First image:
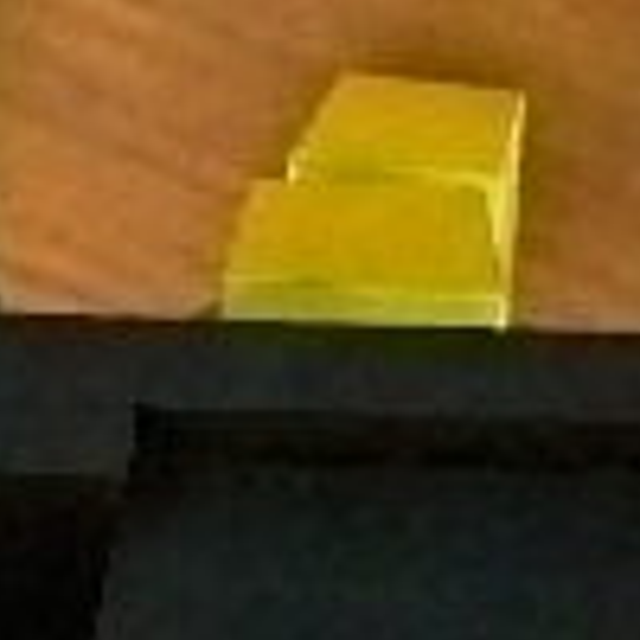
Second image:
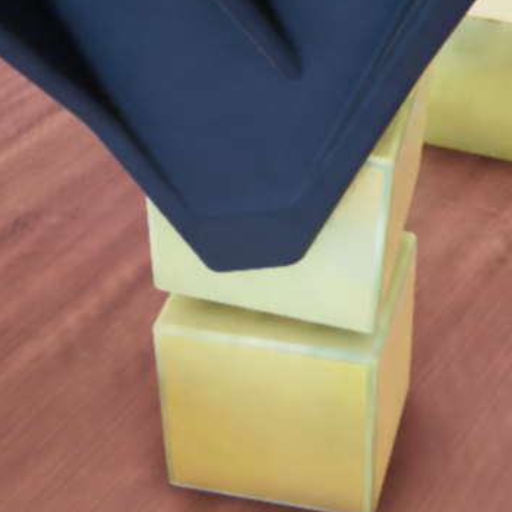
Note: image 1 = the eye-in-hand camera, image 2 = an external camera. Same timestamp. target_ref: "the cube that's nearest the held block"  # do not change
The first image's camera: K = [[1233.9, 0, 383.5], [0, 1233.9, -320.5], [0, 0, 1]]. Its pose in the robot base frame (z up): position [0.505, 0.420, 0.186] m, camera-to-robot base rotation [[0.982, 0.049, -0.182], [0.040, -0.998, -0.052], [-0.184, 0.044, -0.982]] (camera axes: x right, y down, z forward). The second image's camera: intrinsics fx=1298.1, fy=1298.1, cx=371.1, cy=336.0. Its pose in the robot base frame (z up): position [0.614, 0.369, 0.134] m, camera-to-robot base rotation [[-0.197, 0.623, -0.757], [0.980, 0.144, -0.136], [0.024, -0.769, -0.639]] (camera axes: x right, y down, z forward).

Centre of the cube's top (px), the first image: (390, 270)
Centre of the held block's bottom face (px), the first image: (362, 295)
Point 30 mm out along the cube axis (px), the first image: (340, 413)
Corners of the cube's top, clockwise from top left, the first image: (287, 147), (506, 173), (496, 397), (279, 363)
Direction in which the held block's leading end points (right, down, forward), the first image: [-0.01, 0.04, 1.00]
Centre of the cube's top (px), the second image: (291, 275)
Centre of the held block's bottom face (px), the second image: (291, 227)
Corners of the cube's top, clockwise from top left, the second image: (215, 201), (419, 229), (379, 361), (148, 327)
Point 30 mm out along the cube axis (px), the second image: (287, 73)
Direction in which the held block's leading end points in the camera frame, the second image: [-0.07, 0.62, 0.78]
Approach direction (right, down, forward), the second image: [-0.02, 0.77, 0.64]
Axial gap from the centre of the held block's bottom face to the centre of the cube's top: 6.0 mm
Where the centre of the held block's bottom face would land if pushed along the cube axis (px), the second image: (292, 264)
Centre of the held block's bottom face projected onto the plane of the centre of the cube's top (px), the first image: (371, 271)
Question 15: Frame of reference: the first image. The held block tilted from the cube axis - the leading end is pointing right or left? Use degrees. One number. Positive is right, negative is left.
-9
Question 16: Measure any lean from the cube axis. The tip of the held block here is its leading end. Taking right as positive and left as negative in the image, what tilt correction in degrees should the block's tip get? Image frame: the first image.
9°
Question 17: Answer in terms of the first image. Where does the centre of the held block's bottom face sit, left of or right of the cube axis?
Left
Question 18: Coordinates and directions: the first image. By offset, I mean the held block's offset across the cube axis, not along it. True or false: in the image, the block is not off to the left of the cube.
False
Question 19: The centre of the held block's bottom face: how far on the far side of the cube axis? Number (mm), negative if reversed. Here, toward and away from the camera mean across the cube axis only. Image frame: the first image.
1.2
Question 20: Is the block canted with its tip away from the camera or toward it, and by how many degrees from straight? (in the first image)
Tip away from the camera, 8°
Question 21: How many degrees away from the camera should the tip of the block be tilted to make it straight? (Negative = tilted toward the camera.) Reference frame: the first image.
-8°
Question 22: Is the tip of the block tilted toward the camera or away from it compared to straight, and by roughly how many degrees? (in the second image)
Away from the camera, 12°
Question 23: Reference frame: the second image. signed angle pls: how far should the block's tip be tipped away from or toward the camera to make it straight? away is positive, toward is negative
-12°
